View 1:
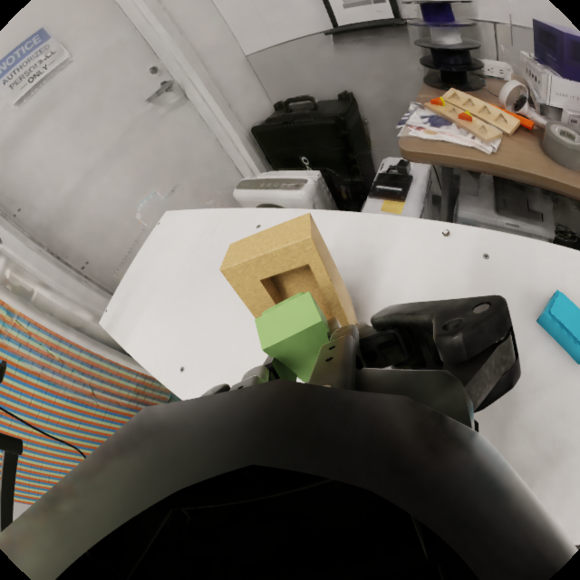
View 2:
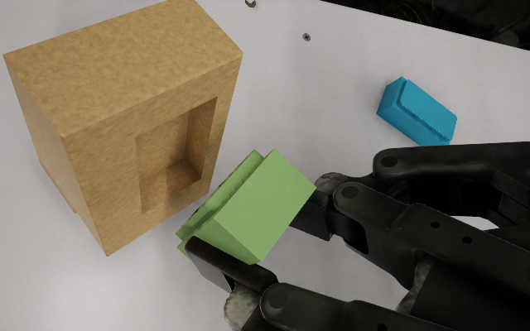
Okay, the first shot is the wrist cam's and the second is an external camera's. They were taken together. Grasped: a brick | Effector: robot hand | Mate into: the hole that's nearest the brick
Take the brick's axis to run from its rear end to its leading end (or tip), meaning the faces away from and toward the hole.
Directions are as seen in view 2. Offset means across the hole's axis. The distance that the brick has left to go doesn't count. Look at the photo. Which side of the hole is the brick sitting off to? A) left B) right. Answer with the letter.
B

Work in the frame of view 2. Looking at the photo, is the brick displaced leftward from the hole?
No

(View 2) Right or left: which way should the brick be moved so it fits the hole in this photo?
left

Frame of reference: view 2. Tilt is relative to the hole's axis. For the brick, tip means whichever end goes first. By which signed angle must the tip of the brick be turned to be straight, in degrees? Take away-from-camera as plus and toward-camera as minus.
+16.2°

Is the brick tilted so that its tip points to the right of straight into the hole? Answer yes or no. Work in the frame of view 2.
no

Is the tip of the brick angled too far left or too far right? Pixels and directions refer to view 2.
Too far left

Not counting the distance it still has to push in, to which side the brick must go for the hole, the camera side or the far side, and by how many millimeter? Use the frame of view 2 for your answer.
To the far side, 4.5 mm.
